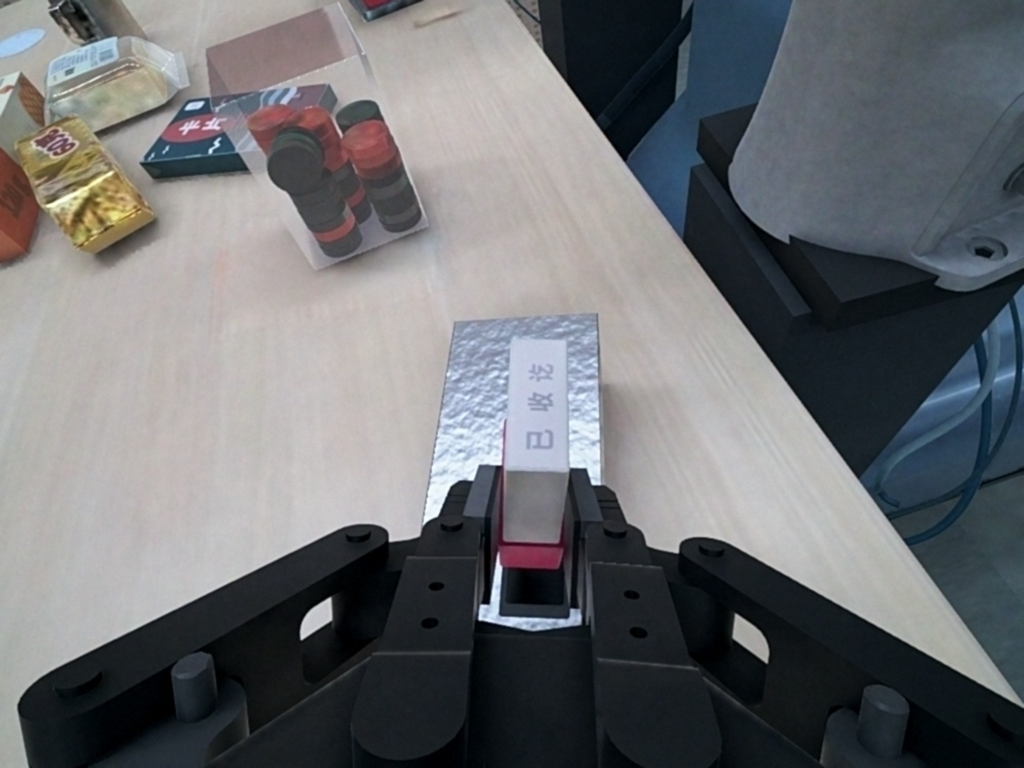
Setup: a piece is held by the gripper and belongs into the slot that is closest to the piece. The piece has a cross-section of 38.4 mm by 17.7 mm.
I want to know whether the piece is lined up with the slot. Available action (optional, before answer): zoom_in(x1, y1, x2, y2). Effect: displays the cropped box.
zoom_in(330, 310, 670, 650)
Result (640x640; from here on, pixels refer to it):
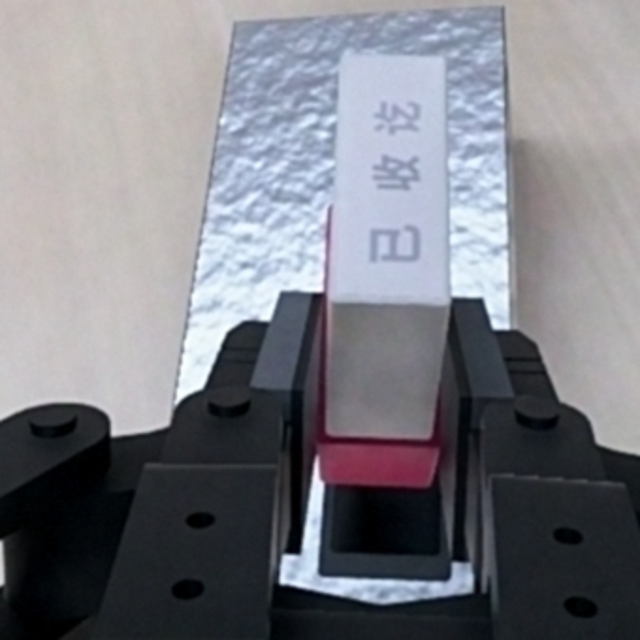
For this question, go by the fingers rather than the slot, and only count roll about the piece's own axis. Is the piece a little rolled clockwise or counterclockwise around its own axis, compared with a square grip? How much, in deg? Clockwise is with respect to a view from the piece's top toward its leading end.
0.2° counterclockwise
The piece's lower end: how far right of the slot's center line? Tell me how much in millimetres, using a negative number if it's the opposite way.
2.6
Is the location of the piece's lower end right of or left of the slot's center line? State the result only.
Right
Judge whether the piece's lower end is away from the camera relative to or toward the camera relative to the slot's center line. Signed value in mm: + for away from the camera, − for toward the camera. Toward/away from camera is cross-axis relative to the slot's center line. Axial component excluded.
4.4
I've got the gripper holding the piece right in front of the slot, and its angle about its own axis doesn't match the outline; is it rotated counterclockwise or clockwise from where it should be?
It's rotated 1.5° counterclockwise from where it should be.
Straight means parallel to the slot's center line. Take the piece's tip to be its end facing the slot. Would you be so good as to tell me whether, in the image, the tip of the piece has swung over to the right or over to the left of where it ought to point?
It has swung 8.5° over to the left.
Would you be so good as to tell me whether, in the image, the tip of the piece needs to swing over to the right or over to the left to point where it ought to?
It needs to swing 8.5° over to the right.
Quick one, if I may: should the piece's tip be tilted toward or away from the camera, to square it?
Toward
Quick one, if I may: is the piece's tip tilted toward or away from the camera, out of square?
Away
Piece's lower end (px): (377, 368)
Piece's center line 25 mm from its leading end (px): (381, 308)
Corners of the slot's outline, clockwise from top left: (344, 336), (443, 336), (440, 556), (329, 552)
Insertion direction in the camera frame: [0.17, 0.55, 0.82]
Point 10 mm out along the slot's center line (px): (381, 421)
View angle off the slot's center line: 19.1°
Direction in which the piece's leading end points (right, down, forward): [0.00, 0.54, 0.84]
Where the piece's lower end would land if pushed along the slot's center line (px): (394, 411)
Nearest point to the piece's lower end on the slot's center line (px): (372, 397)
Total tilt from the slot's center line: 9.7°
